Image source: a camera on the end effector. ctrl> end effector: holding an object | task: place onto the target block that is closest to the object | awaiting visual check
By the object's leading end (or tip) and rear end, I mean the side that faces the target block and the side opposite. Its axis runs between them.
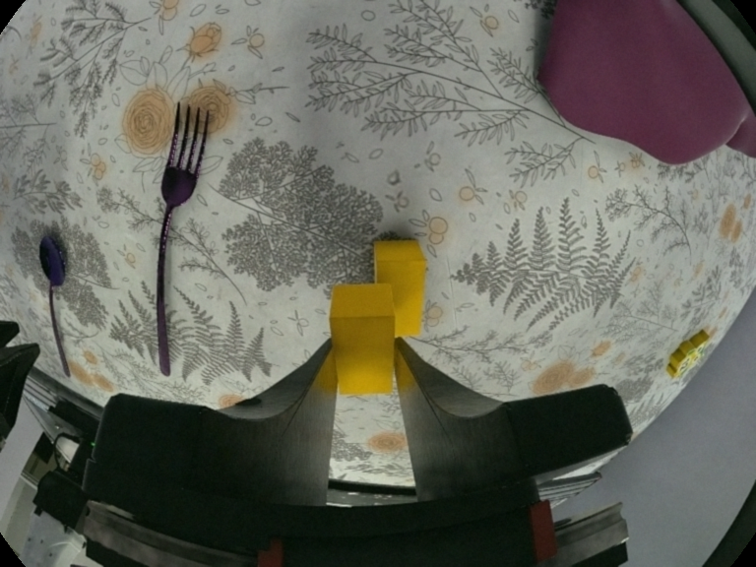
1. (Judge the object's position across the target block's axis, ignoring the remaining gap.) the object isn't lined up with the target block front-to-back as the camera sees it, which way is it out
back, away from the camera

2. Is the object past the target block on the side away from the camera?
Yes

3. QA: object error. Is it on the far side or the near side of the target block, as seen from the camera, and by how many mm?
Far side, 2.7 mm

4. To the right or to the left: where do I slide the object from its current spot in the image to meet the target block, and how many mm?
To the right, 20.2 mm
